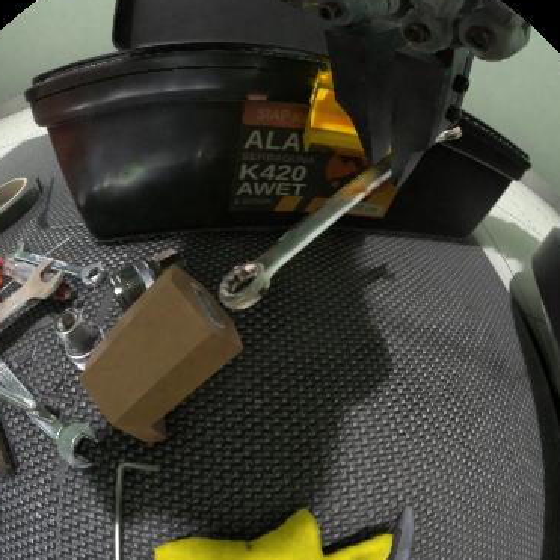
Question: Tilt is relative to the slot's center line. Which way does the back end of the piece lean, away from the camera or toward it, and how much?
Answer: Away from the camera, 7.9 degrees.

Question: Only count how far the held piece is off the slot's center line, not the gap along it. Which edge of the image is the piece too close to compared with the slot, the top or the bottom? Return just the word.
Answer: bottom

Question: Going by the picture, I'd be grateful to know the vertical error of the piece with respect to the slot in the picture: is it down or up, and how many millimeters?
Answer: Down, 2.7 mm

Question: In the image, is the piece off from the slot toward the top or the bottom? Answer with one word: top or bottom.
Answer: bottom
